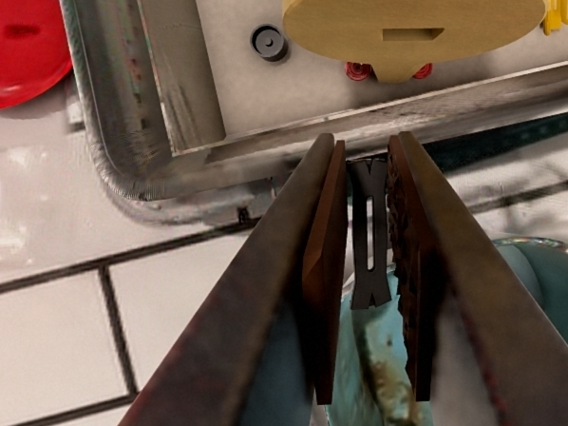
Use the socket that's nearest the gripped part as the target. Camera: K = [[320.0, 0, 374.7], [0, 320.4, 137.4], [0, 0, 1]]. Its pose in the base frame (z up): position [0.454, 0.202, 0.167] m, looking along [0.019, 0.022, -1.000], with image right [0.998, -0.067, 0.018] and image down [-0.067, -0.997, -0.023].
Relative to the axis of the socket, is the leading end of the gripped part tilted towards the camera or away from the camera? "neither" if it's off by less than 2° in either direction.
neither
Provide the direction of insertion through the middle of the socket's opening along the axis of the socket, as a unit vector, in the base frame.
[0.05, 1.00, 0.00]
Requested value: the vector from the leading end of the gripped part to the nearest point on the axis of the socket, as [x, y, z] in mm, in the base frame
[12.8, -0.6, -2.2]
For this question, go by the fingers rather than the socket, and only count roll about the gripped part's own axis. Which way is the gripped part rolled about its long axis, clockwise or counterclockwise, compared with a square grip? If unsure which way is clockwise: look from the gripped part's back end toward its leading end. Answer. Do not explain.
Clockwise
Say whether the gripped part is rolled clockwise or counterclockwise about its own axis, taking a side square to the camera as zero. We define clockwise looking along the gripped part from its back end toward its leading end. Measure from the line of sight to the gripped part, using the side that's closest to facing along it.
Clockwise
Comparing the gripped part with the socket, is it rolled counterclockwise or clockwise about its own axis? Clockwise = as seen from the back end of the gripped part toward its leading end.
Clockwise
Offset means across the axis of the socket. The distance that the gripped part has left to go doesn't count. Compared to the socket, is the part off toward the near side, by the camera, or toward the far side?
Toward the near side, 3.0 mm.
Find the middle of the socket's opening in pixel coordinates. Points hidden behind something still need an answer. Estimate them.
(409, 34)
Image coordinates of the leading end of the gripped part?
(366, 158)
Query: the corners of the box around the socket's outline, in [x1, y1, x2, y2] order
[378, 27, 444, 41]
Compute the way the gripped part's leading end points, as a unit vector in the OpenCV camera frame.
[-0.02, -1.00, 0.00]
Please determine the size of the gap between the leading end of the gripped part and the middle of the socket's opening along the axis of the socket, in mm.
34.6 mm
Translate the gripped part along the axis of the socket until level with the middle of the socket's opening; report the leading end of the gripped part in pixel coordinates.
(364, 32)
